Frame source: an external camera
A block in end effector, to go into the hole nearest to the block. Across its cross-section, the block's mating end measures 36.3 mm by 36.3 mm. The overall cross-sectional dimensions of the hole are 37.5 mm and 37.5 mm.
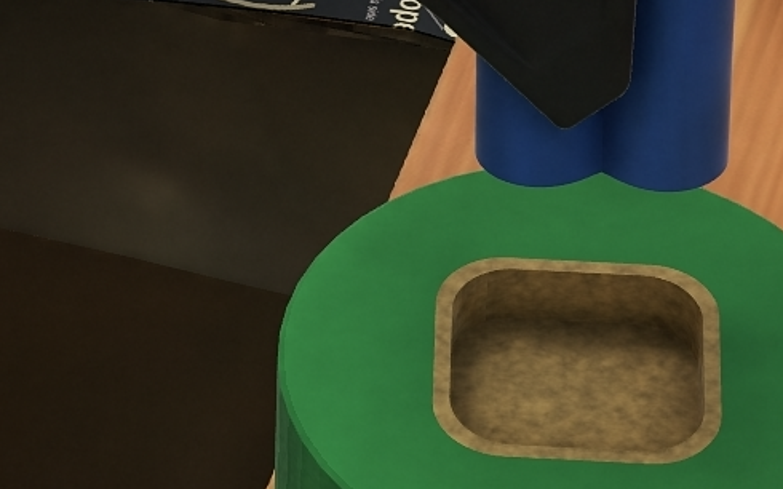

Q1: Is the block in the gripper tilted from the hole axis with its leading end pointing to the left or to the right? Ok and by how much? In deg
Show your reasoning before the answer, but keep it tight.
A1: Leading end at (603, 121)
10 mm back along its center line: (605, 62)
If it were straight, that would be at (607, 68)
The difference has a component of 3.2 px to the left
At about 7.01 px/mm, that's 3.2 / 7.01 = 0.5 mm
Its back end leans asin(0.5 / 10) = 3° that way, so its leading end points to the right
So: Right, 3°
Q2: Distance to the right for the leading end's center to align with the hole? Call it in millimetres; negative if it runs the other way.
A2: -0.9
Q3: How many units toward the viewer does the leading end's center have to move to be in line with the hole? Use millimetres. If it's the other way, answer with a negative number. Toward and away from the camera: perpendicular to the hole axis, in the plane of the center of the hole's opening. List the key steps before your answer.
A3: Leading end at (603, 121), hole at (577, 358)
Gap along the axis ≈ 36.4 mm
Pushed straight in, it lands at (587, 306)
Its miss has a component of 53.2 px away from the viewer
Scale that way ≈ 4.63 px/mm
Offset = 53.2 / 4.63 = 11.5 mm
So: 11.5
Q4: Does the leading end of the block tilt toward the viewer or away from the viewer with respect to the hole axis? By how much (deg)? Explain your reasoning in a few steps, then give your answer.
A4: If it were straight, the block would be seen about 49° from end-on
It's seen about 58° from end-on
Its back end leans 58 - 49 = 9° away from the viewer, so its leading end points toward the viewer
So: Toward, 9°
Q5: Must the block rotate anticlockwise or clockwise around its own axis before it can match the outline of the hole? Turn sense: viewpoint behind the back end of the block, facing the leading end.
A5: Anticlockwise
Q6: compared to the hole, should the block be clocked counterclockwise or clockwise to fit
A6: counterclockwise
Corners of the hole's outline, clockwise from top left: (454, 265), (702, 278), (705, 454), (446, 441)
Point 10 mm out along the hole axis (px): (581, 309)
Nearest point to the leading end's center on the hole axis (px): (592, 173)
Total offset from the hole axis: 11.5 mm
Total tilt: 9°
